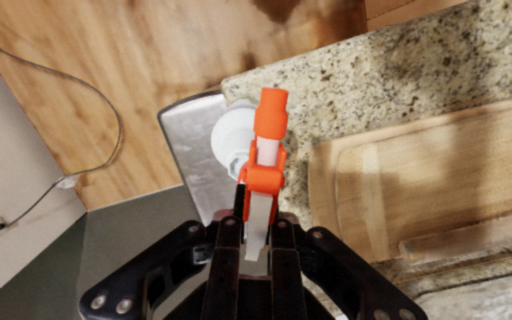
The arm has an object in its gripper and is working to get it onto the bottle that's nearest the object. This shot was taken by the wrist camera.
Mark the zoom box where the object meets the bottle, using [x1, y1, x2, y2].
[180, 120, 320, 260]
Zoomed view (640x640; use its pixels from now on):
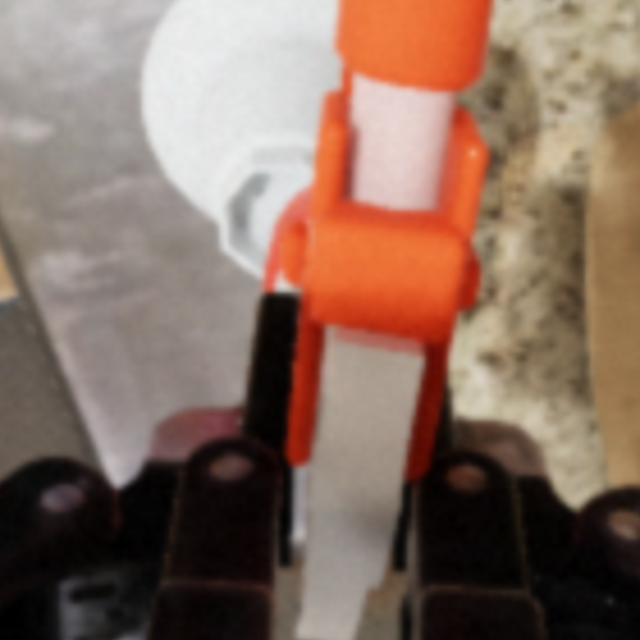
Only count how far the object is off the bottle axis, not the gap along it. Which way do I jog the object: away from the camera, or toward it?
away
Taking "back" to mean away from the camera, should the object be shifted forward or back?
back
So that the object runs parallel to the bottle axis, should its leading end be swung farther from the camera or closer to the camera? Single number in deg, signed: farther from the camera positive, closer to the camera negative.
0
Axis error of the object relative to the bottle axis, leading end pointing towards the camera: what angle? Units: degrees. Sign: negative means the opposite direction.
0
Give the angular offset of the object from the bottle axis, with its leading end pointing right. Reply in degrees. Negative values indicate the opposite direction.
2
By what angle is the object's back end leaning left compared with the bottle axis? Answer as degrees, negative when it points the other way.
2
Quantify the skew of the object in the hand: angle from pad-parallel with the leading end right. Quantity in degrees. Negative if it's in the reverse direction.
1
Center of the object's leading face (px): (356, 254)
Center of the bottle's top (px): (282, 222)
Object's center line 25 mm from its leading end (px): (355, 316)
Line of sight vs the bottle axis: 23°
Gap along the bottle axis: 21.7 mm
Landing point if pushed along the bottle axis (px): (354, 210)
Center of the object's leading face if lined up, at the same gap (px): (277, 267)
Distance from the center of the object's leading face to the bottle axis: 15.2 mm
